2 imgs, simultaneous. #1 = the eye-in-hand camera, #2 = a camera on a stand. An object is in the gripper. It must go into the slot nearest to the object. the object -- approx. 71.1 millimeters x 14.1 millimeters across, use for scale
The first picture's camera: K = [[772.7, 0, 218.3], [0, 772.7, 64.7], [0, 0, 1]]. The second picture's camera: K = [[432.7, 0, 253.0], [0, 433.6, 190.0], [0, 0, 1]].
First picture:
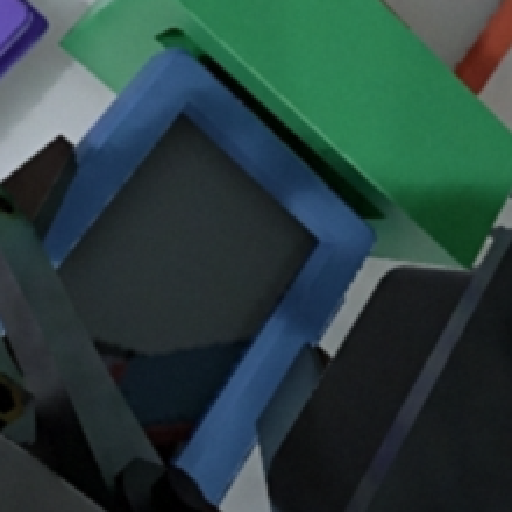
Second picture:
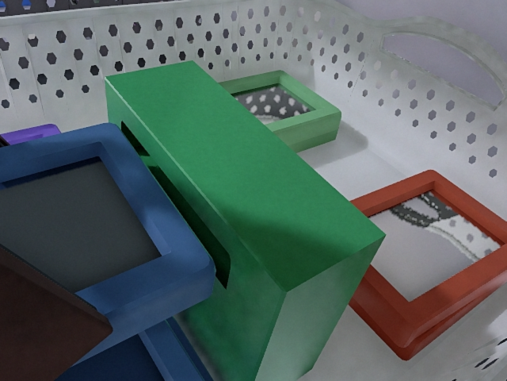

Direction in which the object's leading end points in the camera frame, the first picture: [0.58, -0.73, 0.37]

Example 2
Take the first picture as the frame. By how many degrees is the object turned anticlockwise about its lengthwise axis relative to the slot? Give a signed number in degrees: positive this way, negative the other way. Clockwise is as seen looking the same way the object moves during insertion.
-1.6
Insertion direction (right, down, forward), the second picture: [0.80, -0.32, 0.52]
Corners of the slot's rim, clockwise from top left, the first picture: [153, 36], [176, 24], [389, 220], [354, 218]
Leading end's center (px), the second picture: [161, 197]
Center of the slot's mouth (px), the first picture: [272, 129]
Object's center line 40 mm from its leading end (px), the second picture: [27, 243]
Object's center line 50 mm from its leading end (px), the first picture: [147, 317]

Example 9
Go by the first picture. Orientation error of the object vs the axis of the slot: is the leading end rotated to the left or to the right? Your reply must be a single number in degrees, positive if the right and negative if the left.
1.3
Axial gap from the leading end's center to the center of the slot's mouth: 3.4 mm
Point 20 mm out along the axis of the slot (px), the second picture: [109, 216]
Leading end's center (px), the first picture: [273, 143]

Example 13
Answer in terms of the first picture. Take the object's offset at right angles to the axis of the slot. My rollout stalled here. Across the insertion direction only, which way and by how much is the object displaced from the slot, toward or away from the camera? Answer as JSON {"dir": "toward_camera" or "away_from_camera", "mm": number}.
{"dir": "toward_camera", "mm": 1.6}

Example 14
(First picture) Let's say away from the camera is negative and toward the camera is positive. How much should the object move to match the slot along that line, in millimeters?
-1.6 mm
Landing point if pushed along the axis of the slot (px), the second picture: [170, 193]
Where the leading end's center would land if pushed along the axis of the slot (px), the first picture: [281, 132]
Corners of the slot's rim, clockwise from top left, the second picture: [120, 118], [232, 258], [226, 290], [122, 151]
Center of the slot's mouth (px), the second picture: [168, 195]
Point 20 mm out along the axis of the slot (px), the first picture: [227, 193]
